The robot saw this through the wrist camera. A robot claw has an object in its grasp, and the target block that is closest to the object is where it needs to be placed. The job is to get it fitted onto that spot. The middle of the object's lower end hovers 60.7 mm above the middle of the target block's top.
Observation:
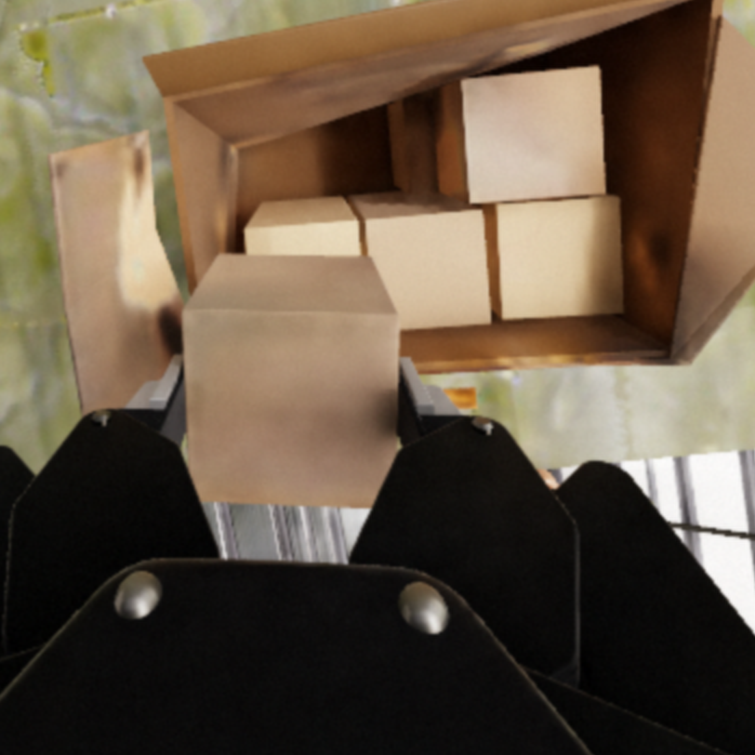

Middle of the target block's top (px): [304, 281]
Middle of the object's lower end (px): [295, 326]
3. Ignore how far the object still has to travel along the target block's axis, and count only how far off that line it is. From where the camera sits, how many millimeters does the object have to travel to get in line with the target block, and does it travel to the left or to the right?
3 mm, to the right
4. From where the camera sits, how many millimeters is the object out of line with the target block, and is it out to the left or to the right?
3 mm, to the left
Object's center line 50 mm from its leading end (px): [294, 401]
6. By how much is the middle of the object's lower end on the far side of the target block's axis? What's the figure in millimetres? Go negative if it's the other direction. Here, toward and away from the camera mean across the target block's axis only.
1
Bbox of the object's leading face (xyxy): [218, 253, 374, 398]
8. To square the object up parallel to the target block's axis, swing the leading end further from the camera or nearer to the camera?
Further
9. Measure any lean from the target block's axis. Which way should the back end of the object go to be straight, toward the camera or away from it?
Toward the camera, by 4°.
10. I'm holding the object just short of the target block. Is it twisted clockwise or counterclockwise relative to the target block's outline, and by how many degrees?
Clockwise, 4 degrees.
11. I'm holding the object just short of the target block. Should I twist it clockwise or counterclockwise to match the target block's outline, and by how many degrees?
Counterclockwise, 4 degrees.
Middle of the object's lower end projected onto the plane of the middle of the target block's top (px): [297, 282]
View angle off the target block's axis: 16°
